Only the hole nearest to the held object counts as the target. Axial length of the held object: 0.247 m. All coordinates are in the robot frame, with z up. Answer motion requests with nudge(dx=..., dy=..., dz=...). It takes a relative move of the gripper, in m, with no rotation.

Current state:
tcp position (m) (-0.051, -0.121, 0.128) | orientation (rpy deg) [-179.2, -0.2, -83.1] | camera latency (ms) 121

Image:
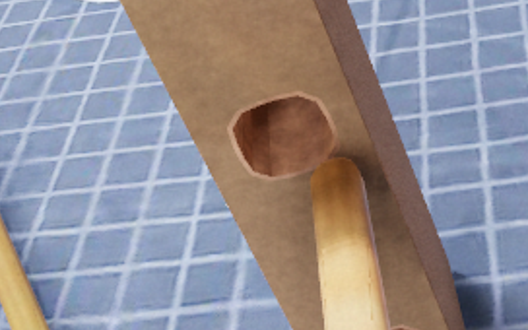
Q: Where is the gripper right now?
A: (-0.051, -0.121, 0.128)
